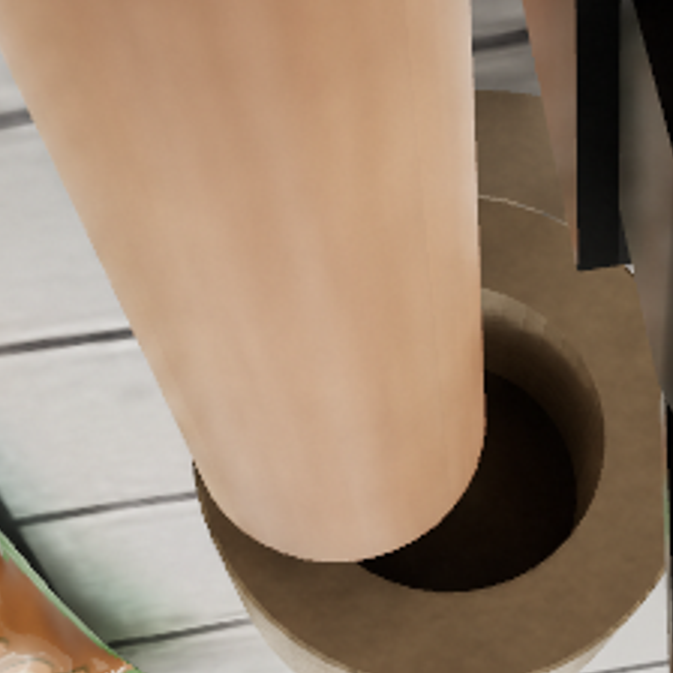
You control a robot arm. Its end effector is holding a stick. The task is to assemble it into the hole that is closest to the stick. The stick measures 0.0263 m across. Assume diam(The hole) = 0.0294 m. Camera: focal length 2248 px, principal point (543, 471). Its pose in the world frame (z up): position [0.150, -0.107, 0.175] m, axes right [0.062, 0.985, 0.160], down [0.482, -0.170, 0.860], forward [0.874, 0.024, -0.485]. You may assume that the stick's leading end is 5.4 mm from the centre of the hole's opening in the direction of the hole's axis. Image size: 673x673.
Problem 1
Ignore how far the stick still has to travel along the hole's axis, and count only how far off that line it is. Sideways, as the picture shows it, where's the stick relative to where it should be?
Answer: Too far left
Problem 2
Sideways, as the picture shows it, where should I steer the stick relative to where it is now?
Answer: Further right
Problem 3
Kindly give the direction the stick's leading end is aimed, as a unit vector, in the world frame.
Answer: [0.97, -0.04, -0.23]
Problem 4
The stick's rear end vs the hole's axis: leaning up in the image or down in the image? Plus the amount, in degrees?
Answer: 6° up
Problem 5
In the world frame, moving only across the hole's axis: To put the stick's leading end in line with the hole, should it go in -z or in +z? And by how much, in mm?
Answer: 1.0 mm +z
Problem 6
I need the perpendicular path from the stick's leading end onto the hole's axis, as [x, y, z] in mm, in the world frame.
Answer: [1.2, 9.9, 1.0]
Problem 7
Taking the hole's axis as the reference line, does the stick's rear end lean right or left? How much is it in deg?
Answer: 3° left
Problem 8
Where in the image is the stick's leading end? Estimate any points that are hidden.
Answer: (340, 426)
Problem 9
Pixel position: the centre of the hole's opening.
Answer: (448, 436)
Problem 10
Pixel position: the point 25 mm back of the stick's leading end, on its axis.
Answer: (317, 332)
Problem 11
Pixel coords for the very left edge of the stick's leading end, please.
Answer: (196, 427)
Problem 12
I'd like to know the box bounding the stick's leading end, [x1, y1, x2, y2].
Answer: [196, 293, 482, 565]
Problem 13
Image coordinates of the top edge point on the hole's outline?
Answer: (449, 283)
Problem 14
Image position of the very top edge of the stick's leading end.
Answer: (343, 292)
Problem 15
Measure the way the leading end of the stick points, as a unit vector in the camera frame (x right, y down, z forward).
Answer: [-0.01, 0.28, 0.96]
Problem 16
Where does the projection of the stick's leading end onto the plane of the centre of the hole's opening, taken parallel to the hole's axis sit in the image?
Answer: (341, 438)
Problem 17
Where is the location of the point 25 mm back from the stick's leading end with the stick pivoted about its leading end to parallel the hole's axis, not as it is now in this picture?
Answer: (334, 363)
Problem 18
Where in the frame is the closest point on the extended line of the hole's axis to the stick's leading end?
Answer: (450, 424)
